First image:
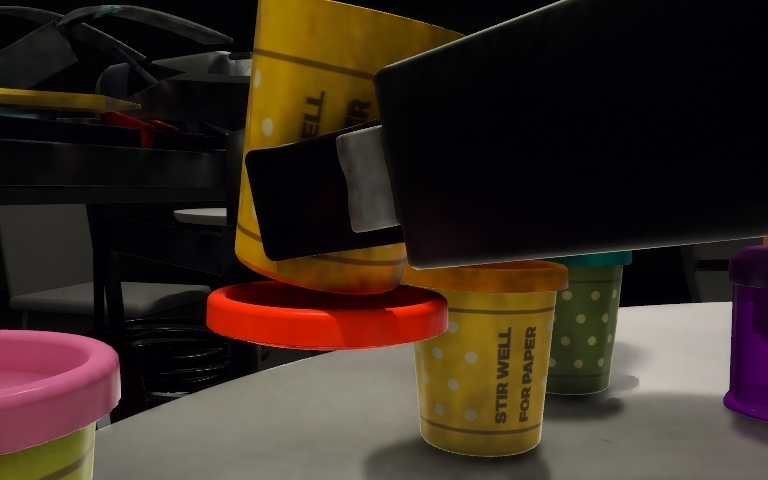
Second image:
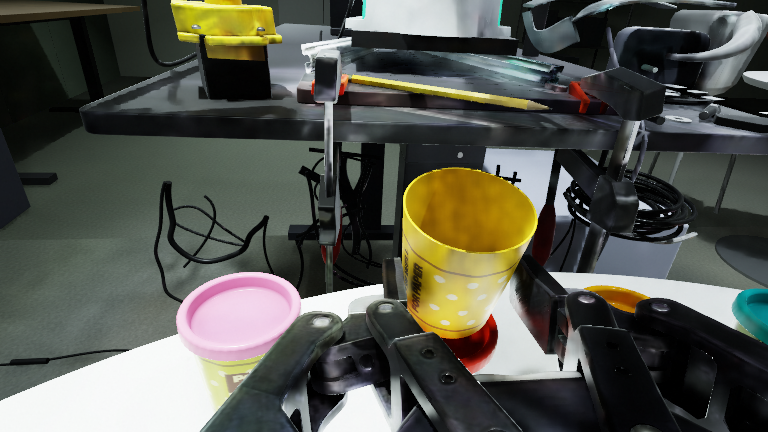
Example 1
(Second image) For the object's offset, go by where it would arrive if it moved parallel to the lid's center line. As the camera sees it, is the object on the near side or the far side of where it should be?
the far side
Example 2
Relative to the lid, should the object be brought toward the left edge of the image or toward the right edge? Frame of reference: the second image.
It should be brought toward the left edge.
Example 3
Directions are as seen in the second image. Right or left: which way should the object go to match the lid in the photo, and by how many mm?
Left, 2 mm
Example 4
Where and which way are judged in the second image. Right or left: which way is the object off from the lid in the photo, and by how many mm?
Right, 2 mm
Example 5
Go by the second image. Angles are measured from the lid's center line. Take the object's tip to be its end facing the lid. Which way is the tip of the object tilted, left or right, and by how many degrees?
Left, 3 degrees
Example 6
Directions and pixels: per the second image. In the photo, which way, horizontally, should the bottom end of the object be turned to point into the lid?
Right
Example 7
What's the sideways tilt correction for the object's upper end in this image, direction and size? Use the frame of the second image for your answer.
Left, 3°
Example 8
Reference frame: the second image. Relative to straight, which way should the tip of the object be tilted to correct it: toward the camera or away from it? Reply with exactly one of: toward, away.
toward
